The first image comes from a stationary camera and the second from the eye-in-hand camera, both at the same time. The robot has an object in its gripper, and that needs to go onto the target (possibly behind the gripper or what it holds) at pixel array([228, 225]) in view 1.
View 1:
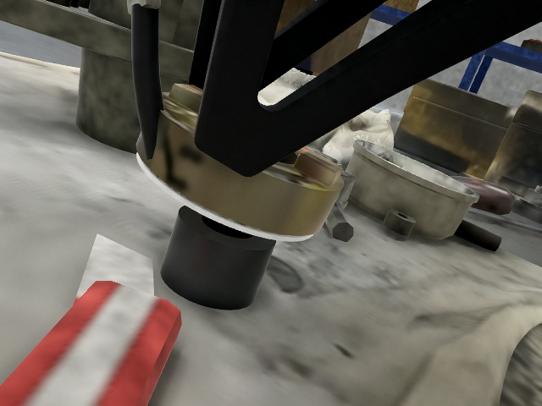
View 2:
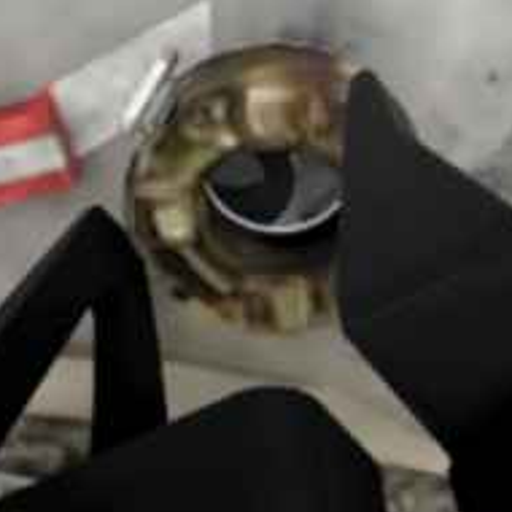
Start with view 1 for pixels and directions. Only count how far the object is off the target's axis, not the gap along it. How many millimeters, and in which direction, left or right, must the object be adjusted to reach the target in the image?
2.8 mm, right
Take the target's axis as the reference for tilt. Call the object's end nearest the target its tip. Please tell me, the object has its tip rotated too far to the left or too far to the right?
Too far to the left.
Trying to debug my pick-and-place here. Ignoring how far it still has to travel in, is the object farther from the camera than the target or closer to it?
Farther
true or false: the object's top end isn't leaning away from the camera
true
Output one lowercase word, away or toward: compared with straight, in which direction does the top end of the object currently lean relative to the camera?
toward
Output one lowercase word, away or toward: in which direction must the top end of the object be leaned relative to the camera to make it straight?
away
